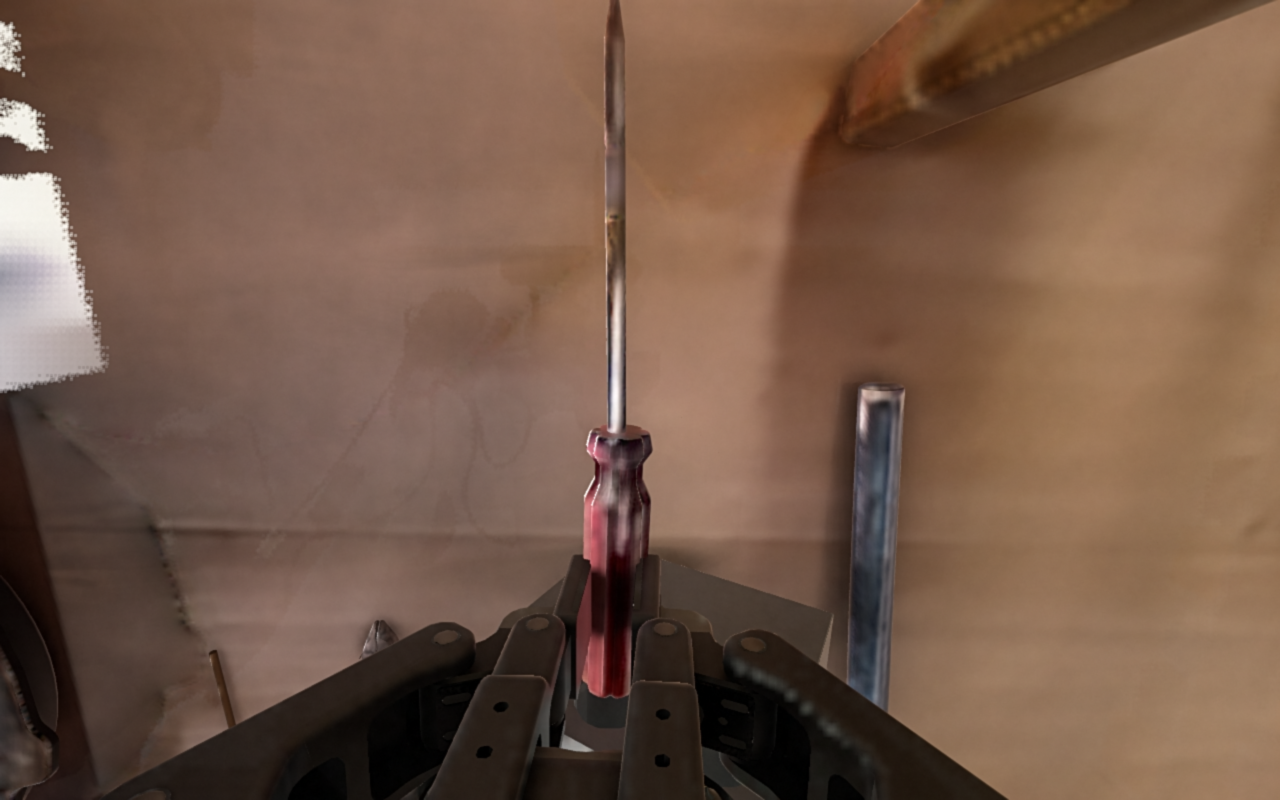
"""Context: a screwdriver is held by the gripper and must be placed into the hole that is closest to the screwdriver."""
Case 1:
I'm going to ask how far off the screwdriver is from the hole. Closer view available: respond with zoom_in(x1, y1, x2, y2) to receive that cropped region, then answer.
zoom_in(490, 450, 800, 760)
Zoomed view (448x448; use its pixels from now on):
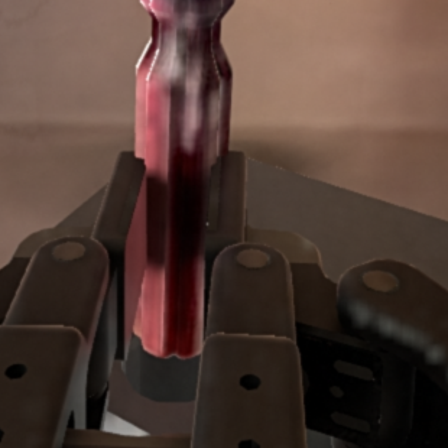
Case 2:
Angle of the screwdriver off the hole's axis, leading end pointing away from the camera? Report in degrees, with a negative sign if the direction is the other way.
-1
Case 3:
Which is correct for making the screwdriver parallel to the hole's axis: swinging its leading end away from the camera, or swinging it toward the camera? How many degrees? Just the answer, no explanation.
away, 1°
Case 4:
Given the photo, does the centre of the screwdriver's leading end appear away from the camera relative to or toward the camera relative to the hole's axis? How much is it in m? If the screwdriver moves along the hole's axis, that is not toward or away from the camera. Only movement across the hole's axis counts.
away, 0.0019 m
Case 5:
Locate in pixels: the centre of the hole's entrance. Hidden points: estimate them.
(173, 359)
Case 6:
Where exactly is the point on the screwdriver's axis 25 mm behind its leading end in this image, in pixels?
(178, 235)
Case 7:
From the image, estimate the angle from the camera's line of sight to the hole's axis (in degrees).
45°
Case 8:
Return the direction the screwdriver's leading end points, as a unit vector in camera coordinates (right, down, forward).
[-0.03, 0.97, 0.23]
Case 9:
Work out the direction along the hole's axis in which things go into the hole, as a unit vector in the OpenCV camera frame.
[-0.02, 0.97, 0.25]
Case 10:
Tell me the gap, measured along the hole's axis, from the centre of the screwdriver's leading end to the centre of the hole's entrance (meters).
0.0048 m
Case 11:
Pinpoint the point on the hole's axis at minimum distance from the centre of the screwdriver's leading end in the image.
(173, 341)
